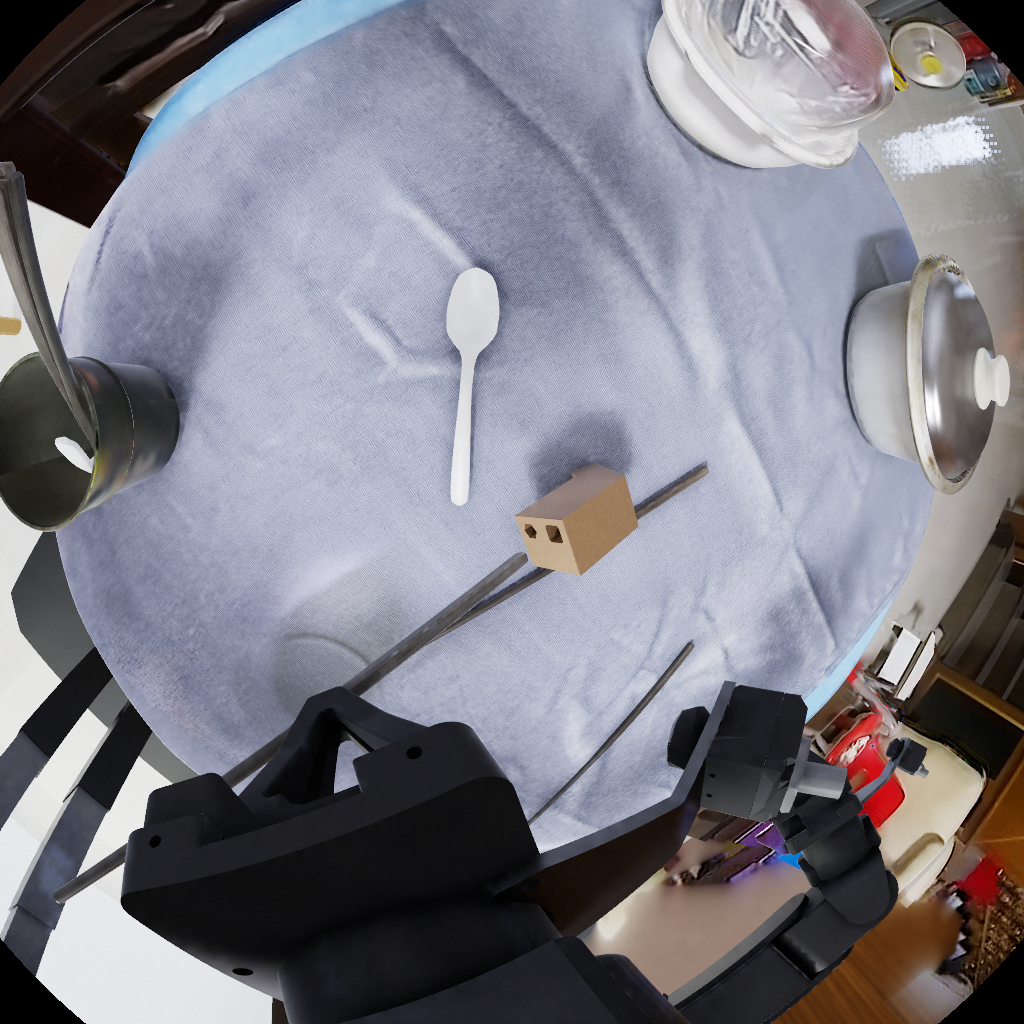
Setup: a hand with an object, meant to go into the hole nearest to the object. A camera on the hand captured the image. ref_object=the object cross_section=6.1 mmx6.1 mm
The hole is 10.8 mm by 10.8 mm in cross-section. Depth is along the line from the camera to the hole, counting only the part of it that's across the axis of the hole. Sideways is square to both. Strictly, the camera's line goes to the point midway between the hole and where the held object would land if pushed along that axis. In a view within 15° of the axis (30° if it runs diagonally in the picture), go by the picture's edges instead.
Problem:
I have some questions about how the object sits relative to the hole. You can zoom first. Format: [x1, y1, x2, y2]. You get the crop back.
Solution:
[450, 490, 580, 620]
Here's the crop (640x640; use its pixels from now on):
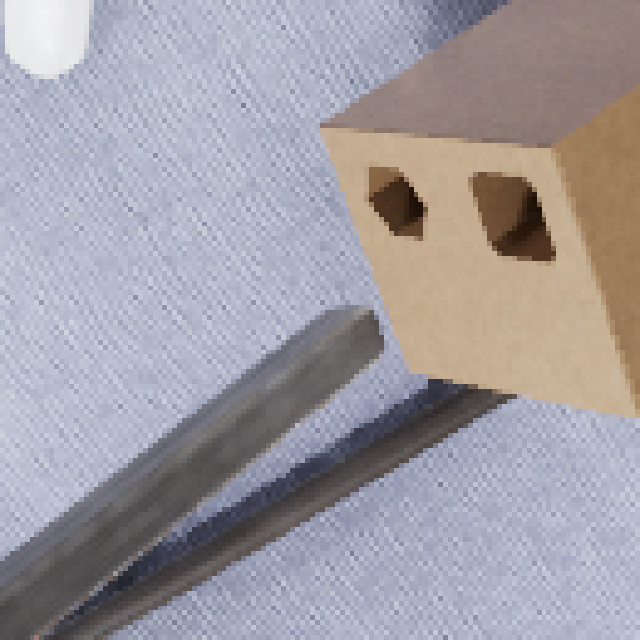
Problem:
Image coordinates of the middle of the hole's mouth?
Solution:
(512, 217)
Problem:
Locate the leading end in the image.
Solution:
(365, 324)
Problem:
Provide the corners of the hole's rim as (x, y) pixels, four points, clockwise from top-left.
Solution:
(464, 170), (531, 177), (560, 264), (493, 255)
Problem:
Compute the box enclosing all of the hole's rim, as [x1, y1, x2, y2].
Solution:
[464, 170, 560, 264]
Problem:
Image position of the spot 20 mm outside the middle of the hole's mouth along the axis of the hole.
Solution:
(384, 308)
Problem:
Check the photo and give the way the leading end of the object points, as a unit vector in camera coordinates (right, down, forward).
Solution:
[0.59, -0.40, 0.70]
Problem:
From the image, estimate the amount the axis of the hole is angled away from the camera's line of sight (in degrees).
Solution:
55
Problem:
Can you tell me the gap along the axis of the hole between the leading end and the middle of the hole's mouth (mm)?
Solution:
27
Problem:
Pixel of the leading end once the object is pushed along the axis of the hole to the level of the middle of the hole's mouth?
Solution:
(541, 198)
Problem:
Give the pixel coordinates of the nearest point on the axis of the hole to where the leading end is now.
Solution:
(338, 342)
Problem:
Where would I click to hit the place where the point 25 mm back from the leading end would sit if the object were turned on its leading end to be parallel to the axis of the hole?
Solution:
(181, 455)
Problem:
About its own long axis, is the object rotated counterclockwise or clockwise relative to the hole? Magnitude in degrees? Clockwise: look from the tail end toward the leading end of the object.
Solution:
Unclear from this view: somewhere between 15° clockwise and 22° counterclockwise. A closer look or another angle would help.
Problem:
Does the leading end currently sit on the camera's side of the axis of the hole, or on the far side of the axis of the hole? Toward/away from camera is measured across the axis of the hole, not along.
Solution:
Camera's side
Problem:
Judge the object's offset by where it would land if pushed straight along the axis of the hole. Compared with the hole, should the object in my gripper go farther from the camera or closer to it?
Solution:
It should go farther from the camera.
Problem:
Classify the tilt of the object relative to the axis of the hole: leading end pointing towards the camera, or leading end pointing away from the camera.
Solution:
Away
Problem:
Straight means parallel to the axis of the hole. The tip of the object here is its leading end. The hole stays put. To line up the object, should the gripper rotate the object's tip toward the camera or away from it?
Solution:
Rotate the tip 12° toward the camera.
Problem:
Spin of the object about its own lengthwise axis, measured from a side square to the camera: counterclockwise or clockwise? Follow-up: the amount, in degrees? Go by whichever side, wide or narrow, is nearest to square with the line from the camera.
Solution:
Hard to tell from this view: probably between 41° clockwise and 4° clockwise. I'd look again from closer, or from another side.
